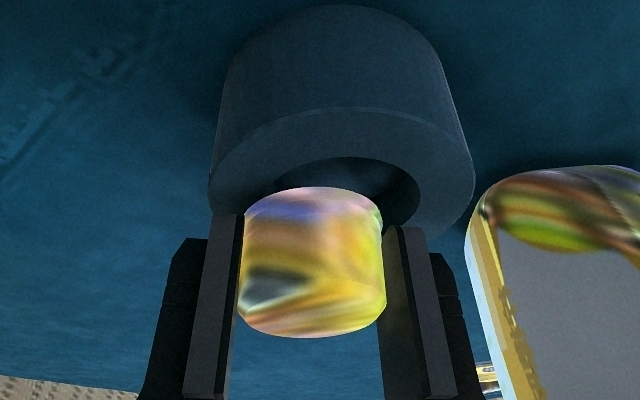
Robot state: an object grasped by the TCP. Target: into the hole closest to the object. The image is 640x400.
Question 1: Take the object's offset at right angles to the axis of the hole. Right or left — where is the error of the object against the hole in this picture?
Left

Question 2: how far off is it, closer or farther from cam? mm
farther, 2.0 mm

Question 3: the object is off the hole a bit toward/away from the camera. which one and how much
away, 2.0 mm

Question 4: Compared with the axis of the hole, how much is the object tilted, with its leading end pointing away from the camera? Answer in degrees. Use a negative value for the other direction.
-1

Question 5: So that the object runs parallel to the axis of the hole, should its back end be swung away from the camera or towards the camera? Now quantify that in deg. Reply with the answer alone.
Towards, 1°
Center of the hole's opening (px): [340, 207]
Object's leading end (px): [311, 225]
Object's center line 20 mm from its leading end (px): [313, 302]
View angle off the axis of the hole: 56°
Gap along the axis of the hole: 3.8 mm
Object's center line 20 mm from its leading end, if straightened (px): [312, 301]
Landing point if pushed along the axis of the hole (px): [311, 213]
